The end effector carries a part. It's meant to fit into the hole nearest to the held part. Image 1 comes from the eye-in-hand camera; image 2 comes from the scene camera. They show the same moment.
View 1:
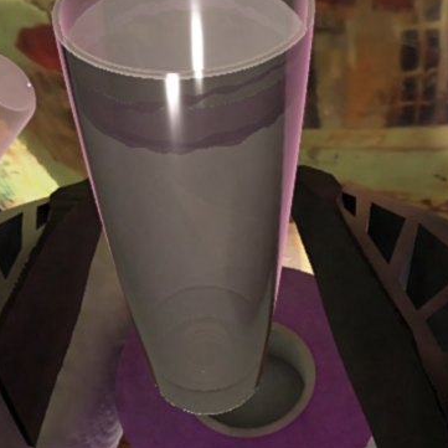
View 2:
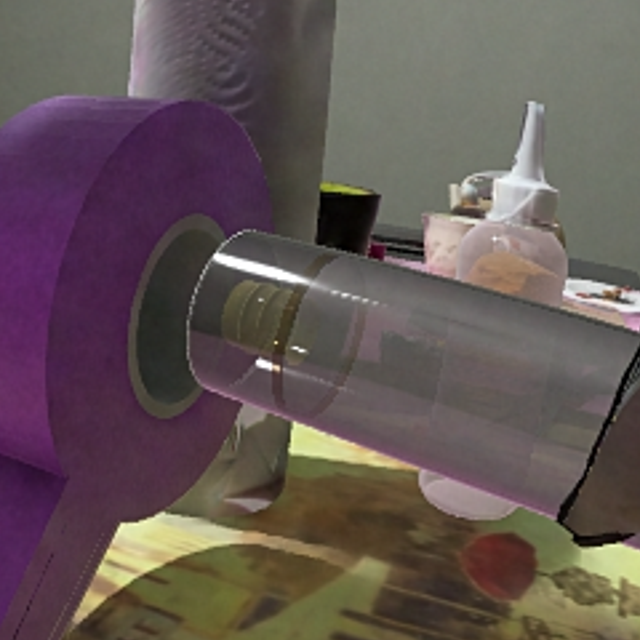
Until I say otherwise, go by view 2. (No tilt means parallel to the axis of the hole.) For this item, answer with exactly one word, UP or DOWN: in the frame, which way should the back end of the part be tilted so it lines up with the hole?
UP
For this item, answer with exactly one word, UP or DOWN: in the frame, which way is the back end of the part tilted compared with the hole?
DOWN
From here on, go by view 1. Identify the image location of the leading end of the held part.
(206, 362)
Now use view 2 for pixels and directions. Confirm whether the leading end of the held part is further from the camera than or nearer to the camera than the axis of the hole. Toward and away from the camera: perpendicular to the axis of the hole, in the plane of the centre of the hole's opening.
Further
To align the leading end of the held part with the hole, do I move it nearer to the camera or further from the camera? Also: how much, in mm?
Nearer, 14.6 mm
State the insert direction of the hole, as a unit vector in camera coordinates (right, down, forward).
[-0.84, -0.22, 0.50]
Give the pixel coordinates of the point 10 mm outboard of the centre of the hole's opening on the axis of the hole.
(223, 325)
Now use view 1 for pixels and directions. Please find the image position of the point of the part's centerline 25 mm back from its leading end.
(204, 336)
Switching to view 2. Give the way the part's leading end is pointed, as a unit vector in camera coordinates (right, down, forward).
[-0.75, -0.28, 0.59]
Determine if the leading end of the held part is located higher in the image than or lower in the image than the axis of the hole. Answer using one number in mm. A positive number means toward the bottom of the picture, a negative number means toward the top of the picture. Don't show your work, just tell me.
-4.0
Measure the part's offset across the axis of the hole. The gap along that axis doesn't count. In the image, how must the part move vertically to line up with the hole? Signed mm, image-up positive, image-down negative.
-4.0 mm
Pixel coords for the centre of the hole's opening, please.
(186, 317)
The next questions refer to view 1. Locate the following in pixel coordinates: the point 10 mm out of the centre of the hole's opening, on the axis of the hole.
(245, 367)
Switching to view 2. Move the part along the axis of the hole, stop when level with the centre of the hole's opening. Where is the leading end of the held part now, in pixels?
(215, 307)
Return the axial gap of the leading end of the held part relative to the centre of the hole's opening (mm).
6.3 mm
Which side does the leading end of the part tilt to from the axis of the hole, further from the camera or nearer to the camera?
Further
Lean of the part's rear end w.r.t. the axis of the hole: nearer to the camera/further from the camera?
Nearer
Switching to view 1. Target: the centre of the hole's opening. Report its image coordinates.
(248, 375)
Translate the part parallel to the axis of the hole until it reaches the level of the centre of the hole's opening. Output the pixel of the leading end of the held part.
(209, 368)
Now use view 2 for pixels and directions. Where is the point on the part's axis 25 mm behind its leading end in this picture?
(323, 338)
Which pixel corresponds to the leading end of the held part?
(237, 311)
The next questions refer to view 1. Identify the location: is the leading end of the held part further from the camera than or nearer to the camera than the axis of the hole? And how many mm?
Further, 8.7 mm
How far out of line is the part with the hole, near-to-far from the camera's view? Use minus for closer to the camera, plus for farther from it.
+8.7 mm
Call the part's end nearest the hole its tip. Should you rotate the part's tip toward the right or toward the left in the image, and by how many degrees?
Toward the right, 8°
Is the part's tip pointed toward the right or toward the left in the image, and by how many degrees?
Toward the left, 8°
